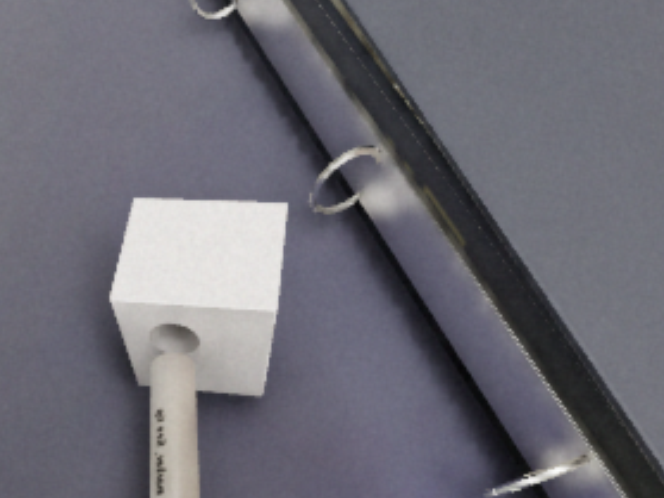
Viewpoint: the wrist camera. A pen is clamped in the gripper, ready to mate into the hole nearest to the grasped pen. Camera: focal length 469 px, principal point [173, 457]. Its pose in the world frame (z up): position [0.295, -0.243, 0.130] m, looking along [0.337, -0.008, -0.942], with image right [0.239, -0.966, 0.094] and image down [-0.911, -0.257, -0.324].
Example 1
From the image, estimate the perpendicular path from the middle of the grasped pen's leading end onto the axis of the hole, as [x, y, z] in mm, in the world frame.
[-0.1, 0.7, 2.1]

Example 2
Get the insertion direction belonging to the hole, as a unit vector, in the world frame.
[1.00, 0.09, 0.00]

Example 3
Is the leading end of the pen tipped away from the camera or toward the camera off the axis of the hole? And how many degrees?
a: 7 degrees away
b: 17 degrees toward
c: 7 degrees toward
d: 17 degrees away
a

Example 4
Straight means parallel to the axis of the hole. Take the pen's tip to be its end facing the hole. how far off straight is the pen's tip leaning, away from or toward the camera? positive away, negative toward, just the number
+7°

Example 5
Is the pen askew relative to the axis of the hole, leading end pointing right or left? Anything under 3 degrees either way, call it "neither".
left

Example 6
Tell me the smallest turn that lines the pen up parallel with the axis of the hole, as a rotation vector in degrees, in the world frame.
[1, -7, -9]
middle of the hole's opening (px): [174, 339]
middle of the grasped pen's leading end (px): [172, 363]
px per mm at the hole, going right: 4.0
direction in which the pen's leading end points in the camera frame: [-0.01, -0.90, 0.44]
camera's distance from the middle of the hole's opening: 12.0 cm
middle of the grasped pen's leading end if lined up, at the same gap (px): [170, 358]
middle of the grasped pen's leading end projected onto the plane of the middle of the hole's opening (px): [176, 344]
